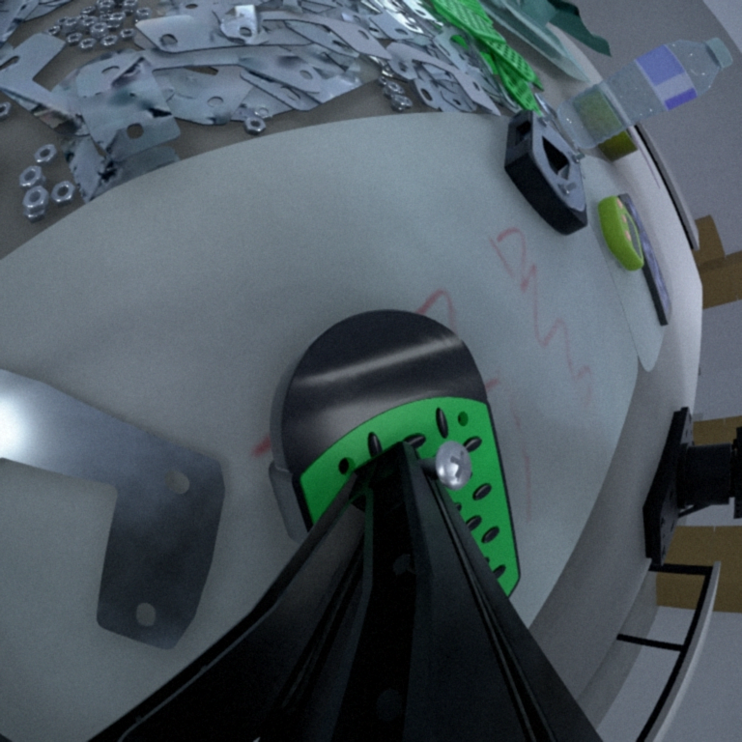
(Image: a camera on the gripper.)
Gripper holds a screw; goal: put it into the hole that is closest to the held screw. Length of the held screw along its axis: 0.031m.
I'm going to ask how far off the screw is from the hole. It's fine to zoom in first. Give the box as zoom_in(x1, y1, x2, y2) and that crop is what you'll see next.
zoom_in(310, 400, 450, 540)
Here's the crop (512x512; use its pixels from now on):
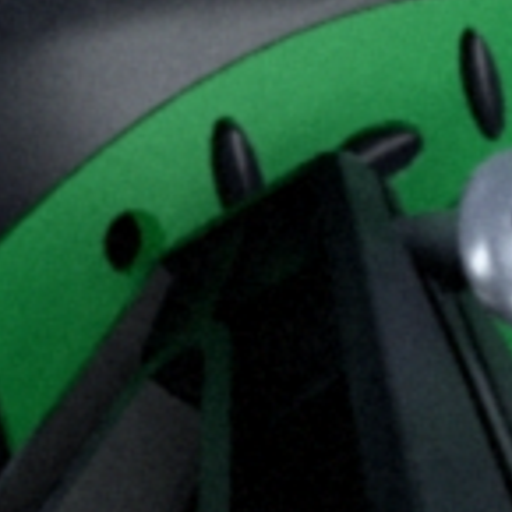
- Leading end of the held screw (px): [156, 287]
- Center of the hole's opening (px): [135, 243]
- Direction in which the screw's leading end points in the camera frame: [-0.57, 0.30, 0.76]
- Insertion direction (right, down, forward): [-0.52, 0.16, 0.84]
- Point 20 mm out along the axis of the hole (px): [327, 271]
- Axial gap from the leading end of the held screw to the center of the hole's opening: 2 mm
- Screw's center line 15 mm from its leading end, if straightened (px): [299, 315]
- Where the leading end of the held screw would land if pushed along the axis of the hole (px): [140, 284]
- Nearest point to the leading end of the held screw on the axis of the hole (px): [151, 246]
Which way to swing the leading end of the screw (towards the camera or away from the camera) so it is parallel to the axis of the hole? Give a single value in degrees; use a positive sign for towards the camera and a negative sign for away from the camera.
-2.2
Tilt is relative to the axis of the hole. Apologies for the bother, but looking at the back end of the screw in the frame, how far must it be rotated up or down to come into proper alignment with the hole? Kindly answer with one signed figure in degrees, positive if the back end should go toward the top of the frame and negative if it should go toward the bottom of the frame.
-9.4°
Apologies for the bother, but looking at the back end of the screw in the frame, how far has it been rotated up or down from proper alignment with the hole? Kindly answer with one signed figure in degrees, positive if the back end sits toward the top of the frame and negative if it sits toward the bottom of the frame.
+9.4°
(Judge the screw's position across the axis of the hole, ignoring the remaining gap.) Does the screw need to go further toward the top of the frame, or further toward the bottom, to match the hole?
Further toward the top
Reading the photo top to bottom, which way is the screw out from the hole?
Toward the bottom
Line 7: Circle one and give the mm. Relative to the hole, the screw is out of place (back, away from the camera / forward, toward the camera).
Back, away from the camera, 1 mm
